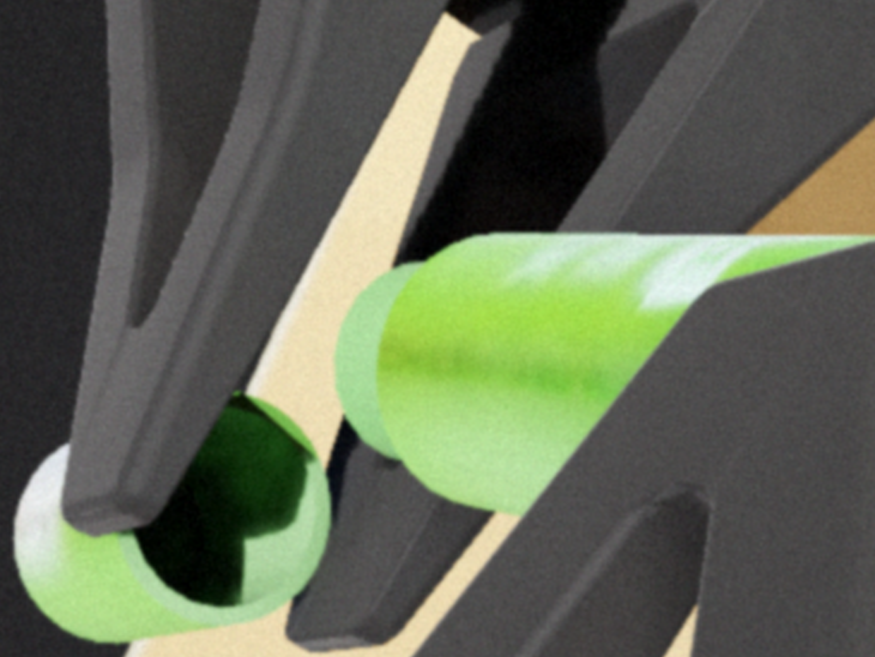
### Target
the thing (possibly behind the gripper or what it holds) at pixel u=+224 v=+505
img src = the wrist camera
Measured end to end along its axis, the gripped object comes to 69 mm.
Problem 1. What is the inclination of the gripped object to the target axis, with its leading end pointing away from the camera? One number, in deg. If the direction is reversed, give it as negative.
3
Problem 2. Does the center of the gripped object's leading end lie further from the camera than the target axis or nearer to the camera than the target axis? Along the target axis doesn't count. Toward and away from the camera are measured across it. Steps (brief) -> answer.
Leading end at (423, 361), target at (224, 505)
Gap along the axis ≈ 25.6 mm
Pushed straight in, it lands at (273, 413)
Its miss has a component of 72.6 px further from the camera
Scale that way ≈ 11.24 px/mm
Offset = 72.6 / 11.24 = 6.5 mm
Answer: further
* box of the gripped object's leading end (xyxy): [334, 262, 507, 461]
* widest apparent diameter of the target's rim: 202 px
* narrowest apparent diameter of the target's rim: 184 px
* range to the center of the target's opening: 17.5 cm
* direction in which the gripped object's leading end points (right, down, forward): [-0.57, 0.03, 0.82]
